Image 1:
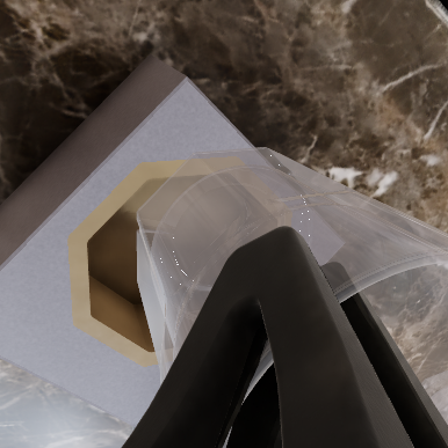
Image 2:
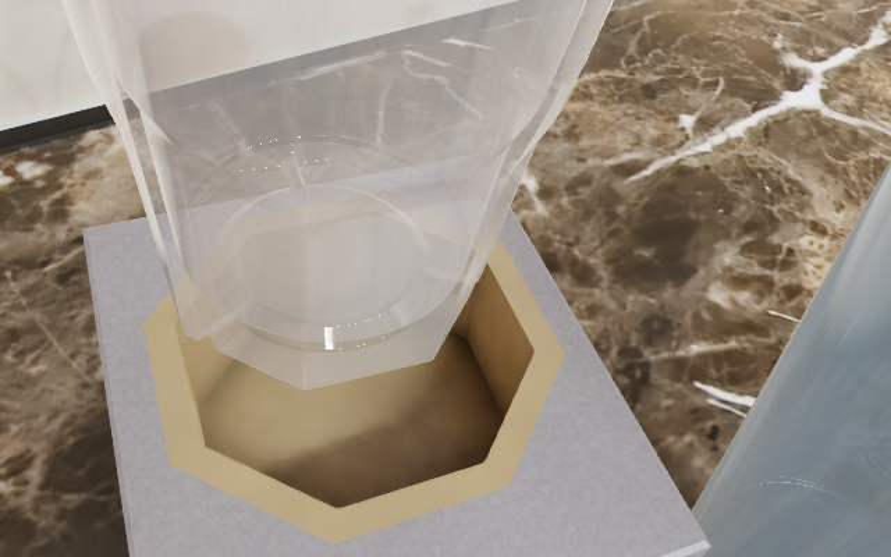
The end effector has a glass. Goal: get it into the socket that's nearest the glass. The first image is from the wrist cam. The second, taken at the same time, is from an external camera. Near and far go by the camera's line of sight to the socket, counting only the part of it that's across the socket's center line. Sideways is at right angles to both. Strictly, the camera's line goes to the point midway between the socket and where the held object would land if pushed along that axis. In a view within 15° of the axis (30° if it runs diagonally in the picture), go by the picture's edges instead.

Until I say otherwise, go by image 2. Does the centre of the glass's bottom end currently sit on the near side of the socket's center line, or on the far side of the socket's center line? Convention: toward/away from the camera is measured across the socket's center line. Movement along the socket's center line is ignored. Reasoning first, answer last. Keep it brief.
Image 2: leading end at [324, 260], socket at [357, 338]
Image 1: leading end at [225, 232], socket at [188, 265]
Let g be the gap along the axis, d the offset away from image 2's camera, and s the offset to the right in image 2
s ≈ -6.6 mm
In image 2 it looks 16.3 mm out along the axis: 0.58 g + 0.81 d + 0.03 s = 16.3
In image 1 it looks 16.4 mm across the axis (right is positive): 1.0 d + 0.05 s = 16.4
Solving: g = 5.1 mm, d = 16.7 mm
So: Far side
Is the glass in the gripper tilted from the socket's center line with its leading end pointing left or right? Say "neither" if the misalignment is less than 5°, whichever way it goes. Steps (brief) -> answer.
Leading end at [324, 260]
50 mm back along its center line: [335, 59]
If it were straight, that would be at [318, 62]
The difference has a component of 17.3 px right
At about 6.09 px/mm, that's 17.3 / 6.09 = 2.8 mm
Its tail end leans asin(2.8 / 50) = 3° that way, so its leading end points left
So: neither
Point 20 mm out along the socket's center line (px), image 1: [205, 294]
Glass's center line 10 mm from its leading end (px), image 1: [236, 245]
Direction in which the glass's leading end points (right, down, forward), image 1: [-0.42, -0.36, 0.83]
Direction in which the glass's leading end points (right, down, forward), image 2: [-0.15, 0.65, 0.74]
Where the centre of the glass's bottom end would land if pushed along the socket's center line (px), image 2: [325, 276]
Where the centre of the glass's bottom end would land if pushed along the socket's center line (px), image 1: [220, 226]
